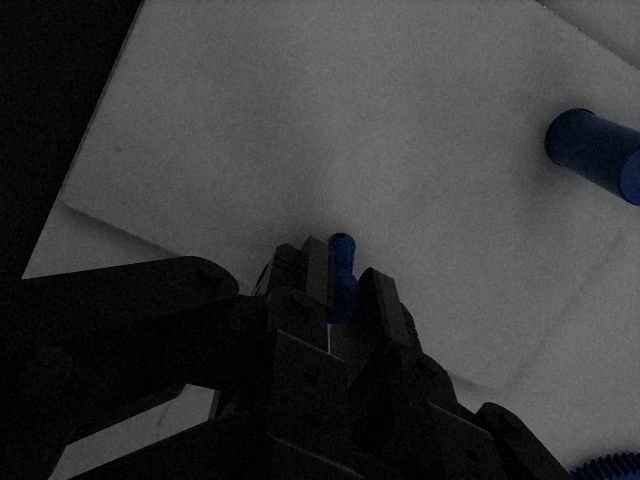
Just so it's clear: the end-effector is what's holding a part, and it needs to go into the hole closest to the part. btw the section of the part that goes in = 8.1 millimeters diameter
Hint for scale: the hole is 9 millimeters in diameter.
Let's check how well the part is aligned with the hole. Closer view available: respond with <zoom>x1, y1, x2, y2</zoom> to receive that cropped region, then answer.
<zoom>300, 200, 400, 300</zoom>
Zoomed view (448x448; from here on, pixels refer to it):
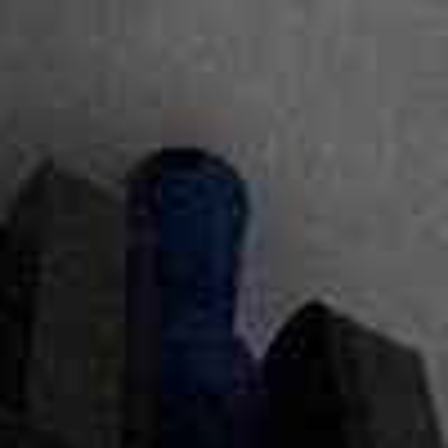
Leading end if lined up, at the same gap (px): [182, 222]
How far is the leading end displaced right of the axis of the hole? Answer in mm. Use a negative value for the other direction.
0.0
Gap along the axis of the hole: 1.6 mm
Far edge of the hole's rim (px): [201, 272]
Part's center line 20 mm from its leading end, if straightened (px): [233, 358]
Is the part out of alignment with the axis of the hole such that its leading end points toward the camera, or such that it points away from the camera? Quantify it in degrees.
Toward, 1°
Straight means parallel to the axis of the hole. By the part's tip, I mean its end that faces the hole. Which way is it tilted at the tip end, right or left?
right
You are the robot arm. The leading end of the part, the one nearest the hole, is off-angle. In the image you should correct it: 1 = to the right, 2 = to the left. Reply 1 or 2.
2
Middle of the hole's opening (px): [179, 213]
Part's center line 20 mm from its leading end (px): [156, 388]
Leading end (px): [182, 223]
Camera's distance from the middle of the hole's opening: 18.0 cm
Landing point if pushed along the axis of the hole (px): [178, 213]
